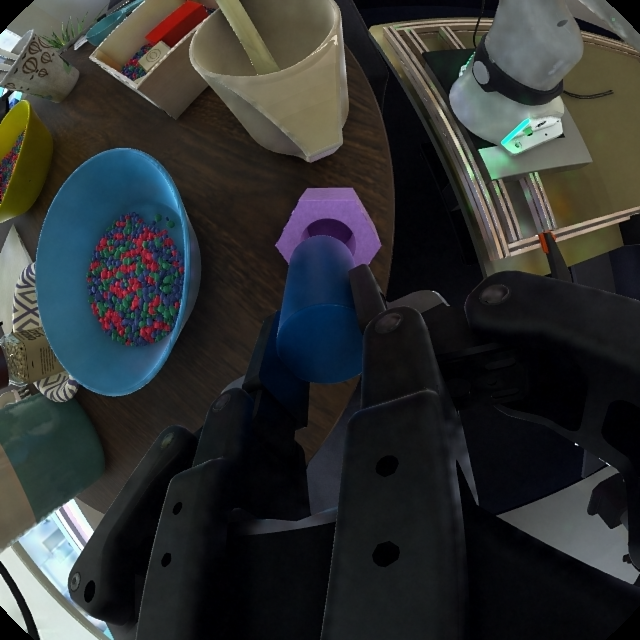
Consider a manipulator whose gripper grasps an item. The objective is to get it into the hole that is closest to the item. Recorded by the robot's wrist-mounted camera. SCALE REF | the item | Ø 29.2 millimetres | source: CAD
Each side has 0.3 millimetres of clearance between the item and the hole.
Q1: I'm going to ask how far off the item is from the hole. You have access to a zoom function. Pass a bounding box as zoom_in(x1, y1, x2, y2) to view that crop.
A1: zoom_in(190, 150, 440, 400)
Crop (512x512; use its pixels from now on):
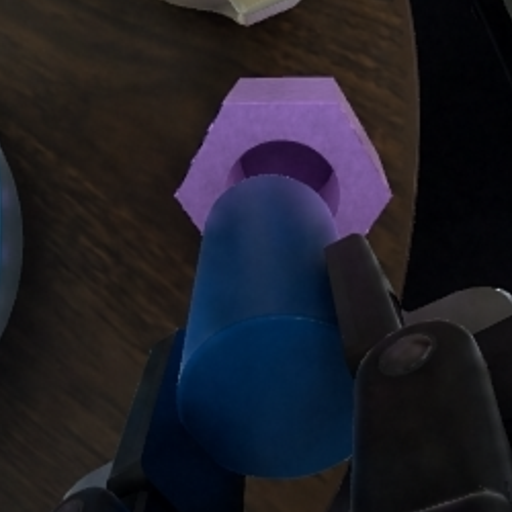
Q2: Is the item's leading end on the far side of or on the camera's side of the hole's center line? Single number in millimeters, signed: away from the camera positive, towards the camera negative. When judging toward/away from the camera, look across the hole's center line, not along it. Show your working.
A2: Leading end at [269, 236], hole at [282, 195]
Gap along the axis ≈ 25.2 mm
Pushed straight in, it lands at [275, 197]
Its miss has a component of 3.1 px away from the camera
Scale that way ≈ 3.59 px/mm
Offset = 3.1 / 3.59 = 0.9 mm
=> +0.9
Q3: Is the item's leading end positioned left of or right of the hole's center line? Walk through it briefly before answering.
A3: Leading end at [269, 236], hole at [282, 195]
Gap along the axis ≈ 25.2 mm
Pushed straight in, it lands at [275, 197]
Its miss has a component of 5.9 px left
Scale that way ≈ 3.87 px/mm
Offset = 5.9 / 3.87 = 1.5 mm
=> Left
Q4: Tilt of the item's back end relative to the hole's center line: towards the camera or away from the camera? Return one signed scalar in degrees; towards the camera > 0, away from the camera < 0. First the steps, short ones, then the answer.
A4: Leading end at [269, 236]
50 mm back along its center line: [279, 366]
If it were straight, that would be at [247, 371]
The difference has a component of 7.9 px towards the camera
At about 5.32 px/mm, that's 7.9 / 5.32 = 1.5 mm
Its back end leans asin(1.5 / 50) = 2° that way, so its leading end points away from the camera
=> +2
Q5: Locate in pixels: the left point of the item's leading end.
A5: [204, 229]
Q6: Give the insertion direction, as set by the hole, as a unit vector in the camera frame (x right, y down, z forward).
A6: [0.07, -0.56, 0.82]
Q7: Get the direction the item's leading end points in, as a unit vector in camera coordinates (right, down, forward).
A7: [-0.02, -0.55, 0.83]
